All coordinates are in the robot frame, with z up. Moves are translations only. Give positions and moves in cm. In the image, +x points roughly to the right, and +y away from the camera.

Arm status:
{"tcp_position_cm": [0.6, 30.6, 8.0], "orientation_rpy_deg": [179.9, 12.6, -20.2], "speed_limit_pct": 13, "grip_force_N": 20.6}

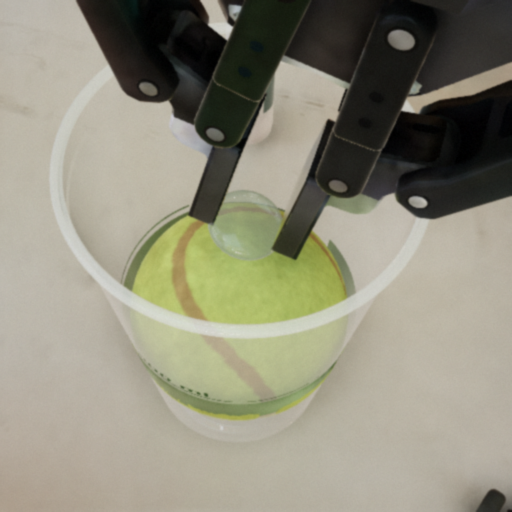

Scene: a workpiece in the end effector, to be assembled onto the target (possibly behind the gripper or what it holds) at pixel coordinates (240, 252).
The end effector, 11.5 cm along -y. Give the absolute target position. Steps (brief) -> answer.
Now at [0.6, 30.6, 8.0]
Move by [0.0, -11.5, 0.0]
x: 0.6 + 0.0 = 0.6
y: 30.6 - 11.5 = 19.1
z: 8.0 + 0.0 = 8.0
Answer: [0.6, 19.1, 8.0]
